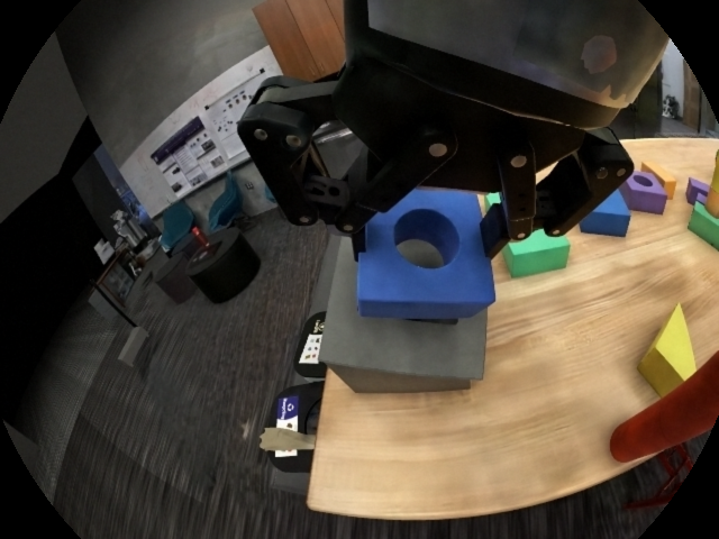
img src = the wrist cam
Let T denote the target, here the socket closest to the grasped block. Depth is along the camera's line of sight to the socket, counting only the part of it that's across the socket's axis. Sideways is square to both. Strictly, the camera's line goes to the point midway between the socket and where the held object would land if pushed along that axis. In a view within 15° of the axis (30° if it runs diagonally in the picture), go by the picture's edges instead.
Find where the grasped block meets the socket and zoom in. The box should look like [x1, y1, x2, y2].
[330, 210, 510, 390]
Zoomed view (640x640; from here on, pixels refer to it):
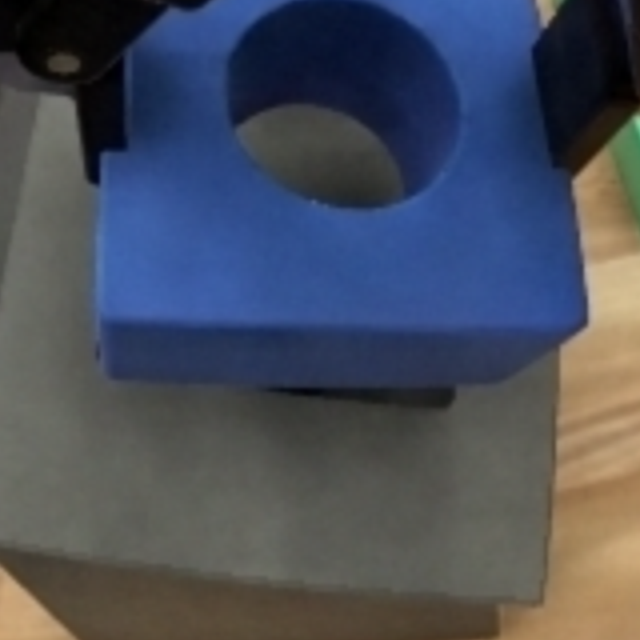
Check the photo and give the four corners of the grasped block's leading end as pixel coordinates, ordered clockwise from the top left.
(116, 23), (467, 40), (508, 388), (99, 383)
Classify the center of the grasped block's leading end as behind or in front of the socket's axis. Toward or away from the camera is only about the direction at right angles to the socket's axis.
in front
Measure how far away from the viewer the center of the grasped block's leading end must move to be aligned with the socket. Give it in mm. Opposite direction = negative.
5
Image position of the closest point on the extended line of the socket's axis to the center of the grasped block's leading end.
(314, 173)
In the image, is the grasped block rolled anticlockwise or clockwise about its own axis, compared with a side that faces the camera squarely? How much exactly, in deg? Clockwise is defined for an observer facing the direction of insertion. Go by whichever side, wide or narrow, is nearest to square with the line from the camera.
anticlockwise, 22°
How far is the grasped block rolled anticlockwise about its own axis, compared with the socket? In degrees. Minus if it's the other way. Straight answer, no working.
6
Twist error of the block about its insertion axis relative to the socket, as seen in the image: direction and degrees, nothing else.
counterclockwise 6°
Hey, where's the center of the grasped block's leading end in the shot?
(306, 194)
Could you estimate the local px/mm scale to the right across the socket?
4.5
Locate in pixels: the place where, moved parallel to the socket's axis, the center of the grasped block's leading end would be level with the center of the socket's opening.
(286, 238)
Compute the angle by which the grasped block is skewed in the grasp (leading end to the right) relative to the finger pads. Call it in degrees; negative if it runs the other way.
0
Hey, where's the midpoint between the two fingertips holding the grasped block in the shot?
(322, 157)
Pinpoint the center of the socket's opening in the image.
(295, 219)
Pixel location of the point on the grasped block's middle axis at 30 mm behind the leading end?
(335, 120)
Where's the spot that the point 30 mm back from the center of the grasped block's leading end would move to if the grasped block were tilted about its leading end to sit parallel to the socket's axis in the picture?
(335, 125)
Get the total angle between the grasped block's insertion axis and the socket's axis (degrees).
2°
